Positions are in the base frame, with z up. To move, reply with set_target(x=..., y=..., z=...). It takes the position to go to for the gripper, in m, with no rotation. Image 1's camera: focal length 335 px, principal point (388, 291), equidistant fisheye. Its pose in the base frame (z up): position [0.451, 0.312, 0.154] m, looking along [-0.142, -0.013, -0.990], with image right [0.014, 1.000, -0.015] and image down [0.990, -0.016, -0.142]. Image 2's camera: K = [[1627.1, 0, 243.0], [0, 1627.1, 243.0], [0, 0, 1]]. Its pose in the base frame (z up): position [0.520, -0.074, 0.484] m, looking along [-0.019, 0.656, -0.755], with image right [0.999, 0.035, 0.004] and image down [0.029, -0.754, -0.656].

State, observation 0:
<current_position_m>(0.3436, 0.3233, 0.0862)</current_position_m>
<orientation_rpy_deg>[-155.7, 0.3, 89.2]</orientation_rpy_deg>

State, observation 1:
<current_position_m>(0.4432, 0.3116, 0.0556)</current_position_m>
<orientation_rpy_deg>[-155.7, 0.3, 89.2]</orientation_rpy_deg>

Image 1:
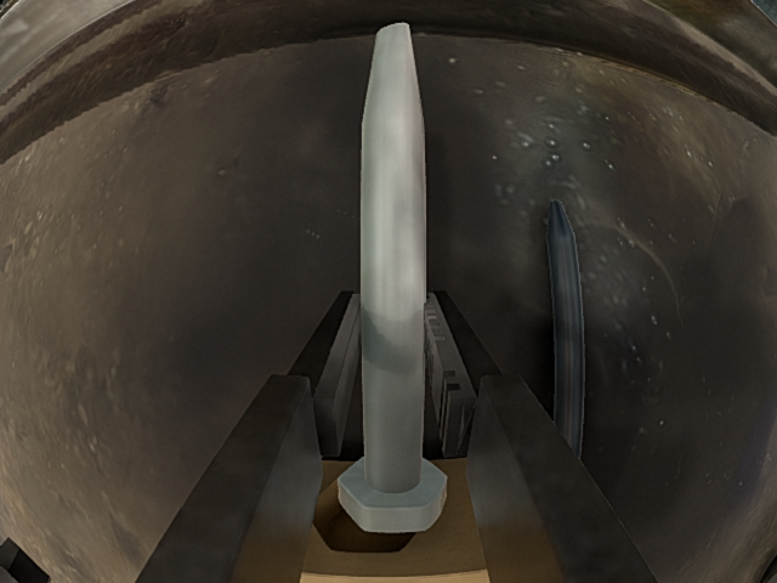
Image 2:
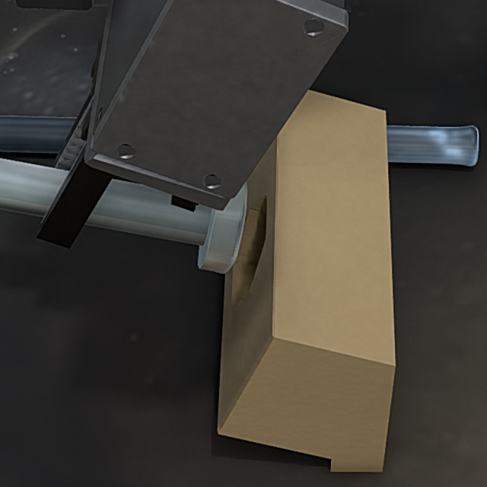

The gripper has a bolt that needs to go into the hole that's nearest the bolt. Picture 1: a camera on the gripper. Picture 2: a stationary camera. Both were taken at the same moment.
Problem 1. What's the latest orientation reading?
[-155.7, 0.3, 89.2]
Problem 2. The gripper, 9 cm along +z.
set_target(x=0.4432, y=0.3116, z=0.1456)
